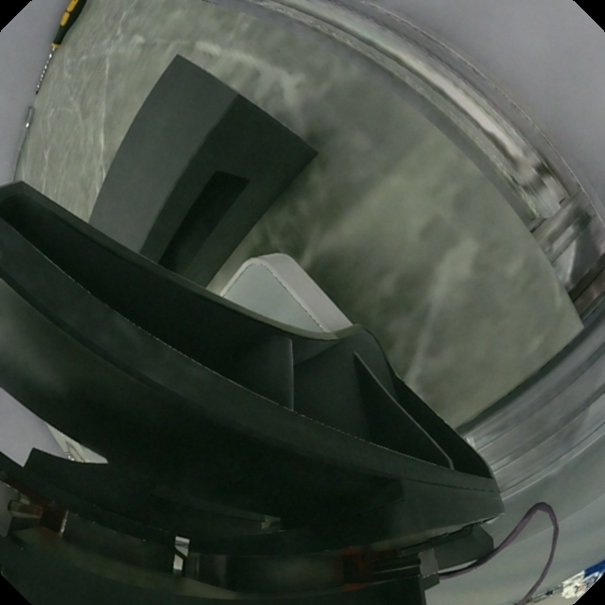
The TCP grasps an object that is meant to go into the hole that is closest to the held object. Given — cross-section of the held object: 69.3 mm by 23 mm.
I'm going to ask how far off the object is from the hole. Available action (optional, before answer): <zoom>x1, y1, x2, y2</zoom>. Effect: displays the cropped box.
<zoom>40, 120, 290, 370</zoom>
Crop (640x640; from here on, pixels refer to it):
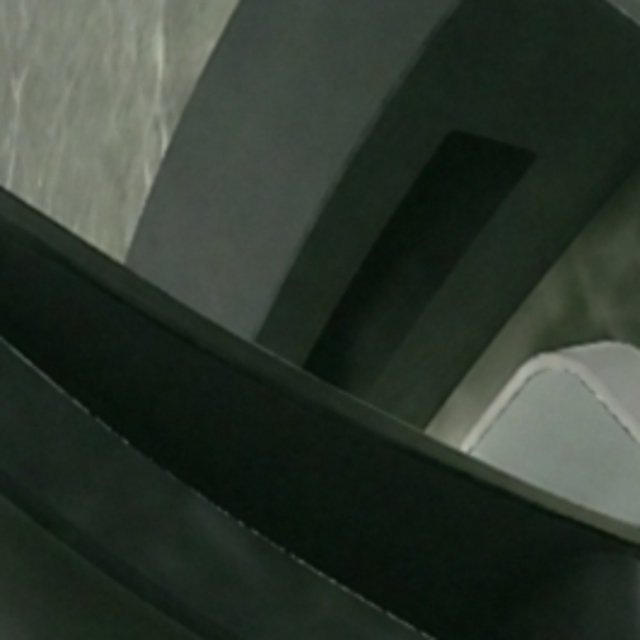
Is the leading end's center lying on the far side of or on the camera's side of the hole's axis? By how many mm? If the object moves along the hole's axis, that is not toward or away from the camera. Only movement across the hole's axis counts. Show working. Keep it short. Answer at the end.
Leading end at [475, 455], hole at [381, 311]
Gap along the axis ≈ 25.1 mm
Pushed straight in, it lands at [396, 359]
Its miss has a component of 46.4 px away from the camera
Scale that way ≈ 2.32 px/mm
Offset = 46.4 / 2.32 = 20.0 mm
So: 20.0 mm to the far side
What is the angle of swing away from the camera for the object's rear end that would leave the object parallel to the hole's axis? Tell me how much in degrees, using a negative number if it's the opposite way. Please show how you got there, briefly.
If it were straight, the object would be seen about 76° from end-on
It's seen about 76° from end-on
Its rear end leans 76 - 76 = 0°
So: 0
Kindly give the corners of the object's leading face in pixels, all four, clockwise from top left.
[535, 347], [601, 334], [437, 530], [367, 566]
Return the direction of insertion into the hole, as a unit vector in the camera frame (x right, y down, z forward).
[-0.67, -0.74, 0.05]
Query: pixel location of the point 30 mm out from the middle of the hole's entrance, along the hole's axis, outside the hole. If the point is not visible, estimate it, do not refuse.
[490, 443]
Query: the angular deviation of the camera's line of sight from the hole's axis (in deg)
63
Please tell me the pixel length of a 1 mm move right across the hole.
5.9
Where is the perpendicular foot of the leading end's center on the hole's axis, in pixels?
[470, 420]
